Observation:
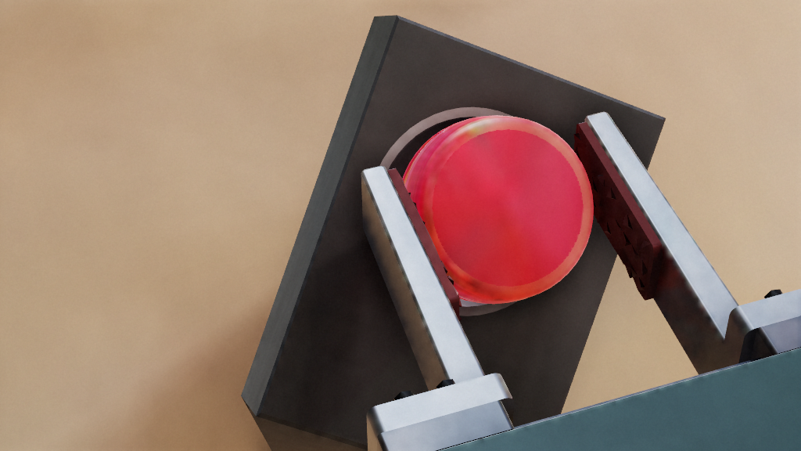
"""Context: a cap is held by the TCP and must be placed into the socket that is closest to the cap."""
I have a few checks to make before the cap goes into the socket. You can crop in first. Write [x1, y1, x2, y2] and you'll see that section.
[360, 0, 770, 410]
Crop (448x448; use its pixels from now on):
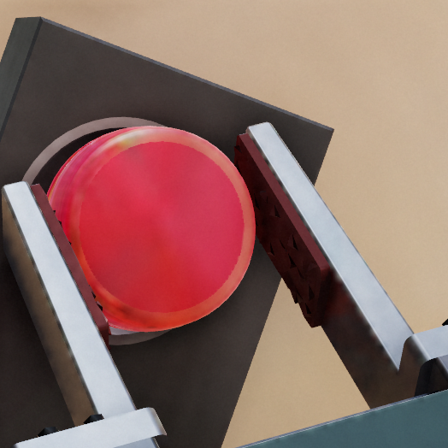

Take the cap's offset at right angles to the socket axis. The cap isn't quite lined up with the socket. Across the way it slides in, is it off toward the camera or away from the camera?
away

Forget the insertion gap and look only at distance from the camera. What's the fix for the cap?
Move it toward the camera.

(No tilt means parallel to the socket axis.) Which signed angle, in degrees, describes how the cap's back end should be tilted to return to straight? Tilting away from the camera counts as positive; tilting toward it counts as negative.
+4°

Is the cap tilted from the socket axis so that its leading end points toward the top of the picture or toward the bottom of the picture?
Down

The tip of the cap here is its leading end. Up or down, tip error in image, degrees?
Down 7°
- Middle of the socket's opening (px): (120, 231)
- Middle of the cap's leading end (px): (139, 229)
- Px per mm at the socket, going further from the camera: 4.7
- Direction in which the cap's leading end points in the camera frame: [-0.21, 0.02, 0.98]
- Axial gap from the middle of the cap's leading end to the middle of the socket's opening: 4 mm
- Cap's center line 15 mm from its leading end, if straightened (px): (161, 237)
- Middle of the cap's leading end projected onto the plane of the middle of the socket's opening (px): (133, 228)
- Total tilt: 8 degrees
